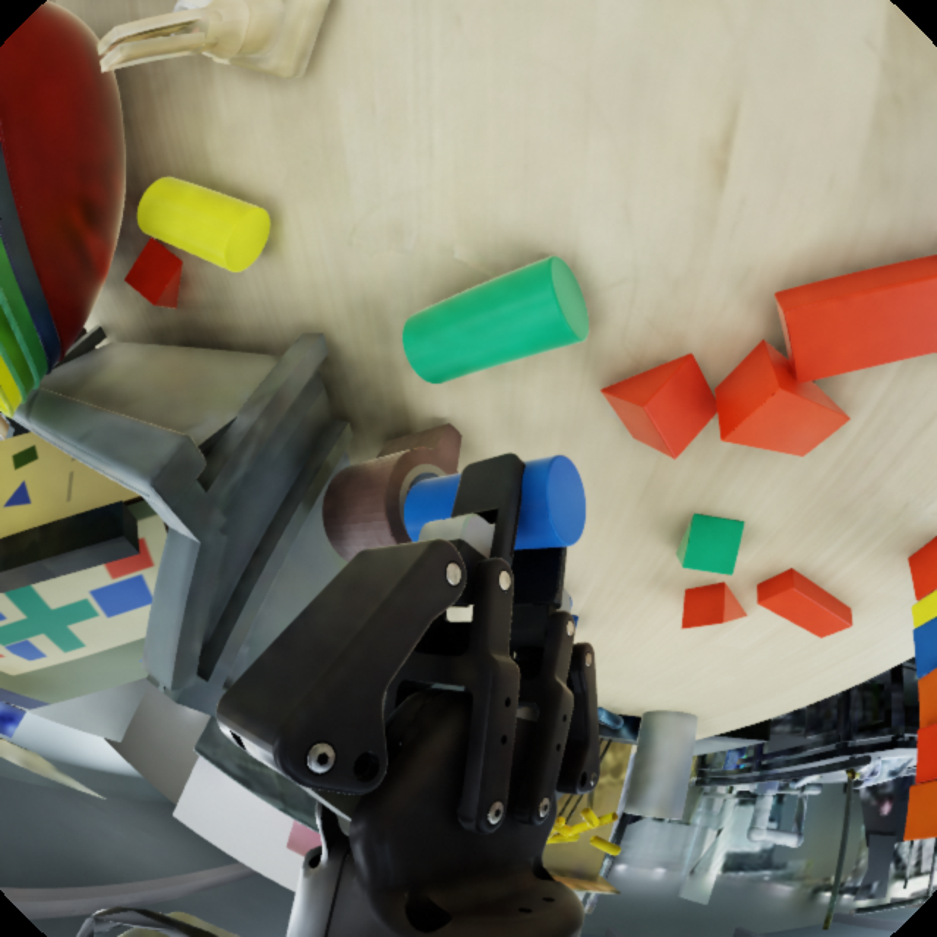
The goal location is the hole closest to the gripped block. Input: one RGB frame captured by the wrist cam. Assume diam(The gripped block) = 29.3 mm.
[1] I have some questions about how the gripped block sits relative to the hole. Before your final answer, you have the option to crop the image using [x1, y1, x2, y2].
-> [250, 360, 630, 740]
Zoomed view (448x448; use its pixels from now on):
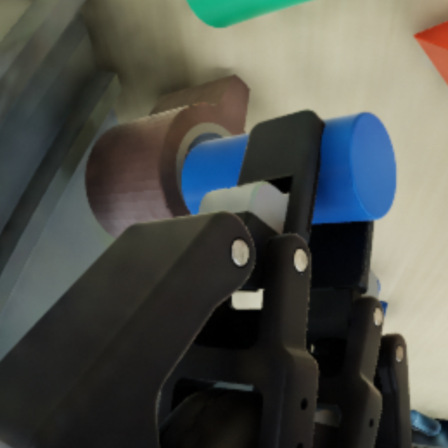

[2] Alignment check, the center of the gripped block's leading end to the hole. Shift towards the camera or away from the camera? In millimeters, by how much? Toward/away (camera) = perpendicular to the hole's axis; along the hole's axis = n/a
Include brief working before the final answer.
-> Leading end at [212, 184], hole at [214, 173]
Gap along the axis ≈ 12.7 mm
Pushed straight in, it lands at [186, 187]
Its miss has a component of 29.1 px towards the camera
Scale that way ≈ 1.92 px/mm
Offset = 29.1 / 1.92 = 15.2 mm
Answer: 15.2 mm away

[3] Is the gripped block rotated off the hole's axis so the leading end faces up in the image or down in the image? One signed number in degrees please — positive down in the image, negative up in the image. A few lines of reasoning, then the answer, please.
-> Leading end at [212, 184]
50 mm back along its center line: [342, 169]
If it were straight, that would be at [342, 168]
The difference has a component of 0.5 px down in the image
At about 3.58 px/mm, that's 0.5 / 3.58 = 0.1 mm
Its back end leans asin(0.1 / 50) = 0° that way
Answer: 0

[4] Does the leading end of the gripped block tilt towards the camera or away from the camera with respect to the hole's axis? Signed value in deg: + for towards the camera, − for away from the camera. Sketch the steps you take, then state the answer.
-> If it were straight, the gripped block would be seen about 47° from end-on
It's seen about 47° from end-on
Its back end leans 47 - 47 = 0°
Answer: 0
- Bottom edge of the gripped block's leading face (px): [217, 227]
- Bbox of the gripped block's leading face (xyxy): [180, 141, 240, 227]
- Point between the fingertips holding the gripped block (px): [319, 151]
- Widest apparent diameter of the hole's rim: 83 px
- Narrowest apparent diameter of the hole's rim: 57 px
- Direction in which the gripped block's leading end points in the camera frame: [-0.78, 0.15, 0.61]
